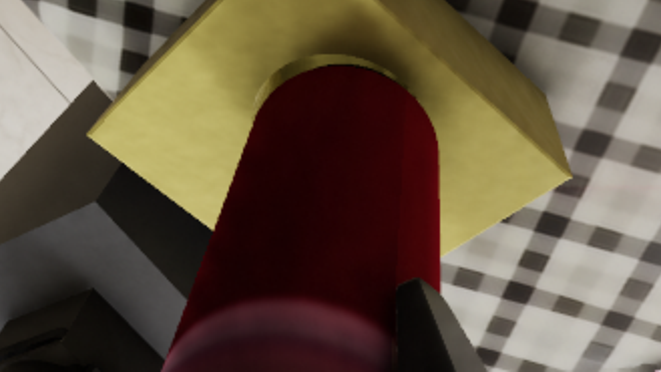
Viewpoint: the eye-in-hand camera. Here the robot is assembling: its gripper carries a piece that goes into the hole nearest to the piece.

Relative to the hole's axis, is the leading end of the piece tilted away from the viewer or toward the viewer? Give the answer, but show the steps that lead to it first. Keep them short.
Leading end at [346, 136]
50 mm back along its center line: [320, 287]
If it were straight, that would be at [313, 315]
The difference has a component of 26.0 px toward the viewer
At about 3.52 px/mm, that's 26.0 / 3.52 = 7.4 mm
Its tail end leans asin(7.4 / 50) = 9° that way, so its leading end points away from the viewer
Answer: away
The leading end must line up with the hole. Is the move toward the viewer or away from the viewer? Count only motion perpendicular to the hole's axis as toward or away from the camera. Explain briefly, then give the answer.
Leading end at [346, 136], hole at [338, 129]
Gap along the axis ≈ 4.4 mm
Pushed straight in, it lands at [348, 125]
Its miss has a component of 6.5 px toward the viewer
Scale that way ≈ 2.78 px/mm
Offset = 6.5 / 2.78 = 2.3 mm
Answer: away
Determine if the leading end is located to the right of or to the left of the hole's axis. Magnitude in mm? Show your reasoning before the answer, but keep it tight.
Leading end at [346, 136], hole at [338, 129]
Gap along the axis ≈ 4.4 mm
Pushed straight in, it lands at [348, 125]
Its miss has a component of 8.8 px to the right
Scale that way ≈ 3.49 px/mm
Offset = 8.8 / 3.49 = 2.5 mm
Answer: right, 2.5 mm
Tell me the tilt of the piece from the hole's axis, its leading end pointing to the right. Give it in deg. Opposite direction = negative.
0
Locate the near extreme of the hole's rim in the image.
[352, 56]
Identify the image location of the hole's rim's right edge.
[425, 148]
